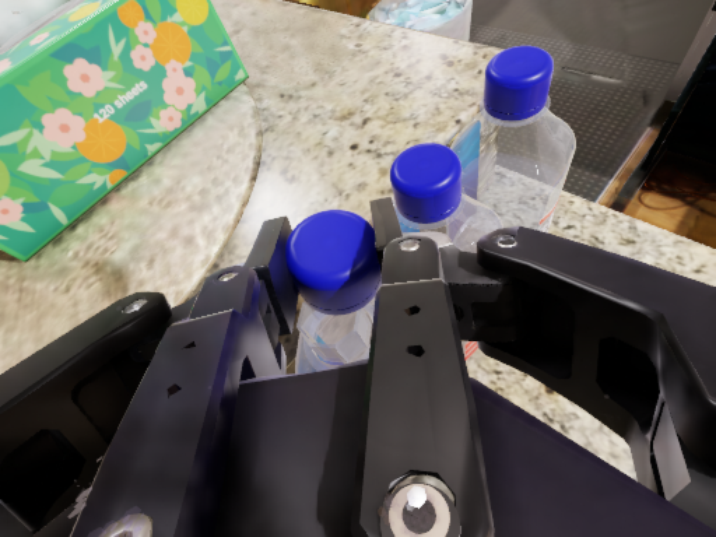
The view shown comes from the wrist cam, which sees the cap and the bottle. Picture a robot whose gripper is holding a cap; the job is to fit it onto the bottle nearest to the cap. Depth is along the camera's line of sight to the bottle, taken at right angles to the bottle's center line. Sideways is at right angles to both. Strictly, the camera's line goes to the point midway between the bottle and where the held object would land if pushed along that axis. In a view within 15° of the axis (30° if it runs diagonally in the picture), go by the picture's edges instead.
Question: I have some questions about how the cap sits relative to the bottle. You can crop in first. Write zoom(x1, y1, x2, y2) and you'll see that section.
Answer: zoom(260, 200, 460, 400)
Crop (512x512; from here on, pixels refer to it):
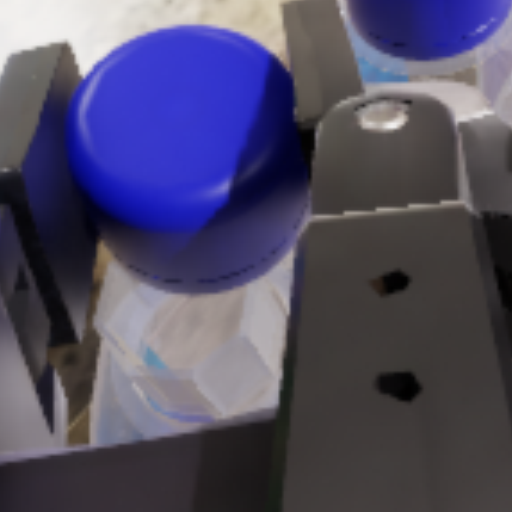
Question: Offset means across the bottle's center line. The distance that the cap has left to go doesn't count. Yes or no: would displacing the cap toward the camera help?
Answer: Yes
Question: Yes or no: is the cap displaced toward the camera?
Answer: No
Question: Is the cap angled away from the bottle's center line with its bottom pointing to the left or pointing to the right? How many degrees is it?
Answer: Left, 6.7 degrees
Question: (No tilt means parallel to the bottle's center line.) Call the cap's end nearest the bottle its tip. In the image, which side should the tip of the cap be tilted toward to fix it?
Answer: Right
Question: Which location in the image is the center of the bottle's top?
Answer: [175, 298]
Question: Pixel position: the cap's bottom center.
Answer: [203, 196]
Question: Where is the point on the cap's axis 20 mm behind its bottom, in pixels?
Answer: [178, 110]
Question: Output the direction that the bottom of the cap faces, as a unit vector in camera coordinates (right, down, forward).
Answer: [0.11, 0.52, 0.85]
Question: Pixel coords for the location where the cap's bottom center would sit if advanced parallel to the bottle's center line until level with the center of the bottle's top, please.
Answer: [217, 221]
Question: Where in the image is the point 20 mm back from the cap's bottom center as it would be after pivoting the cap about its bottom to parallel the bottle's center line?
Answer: [156, 114]
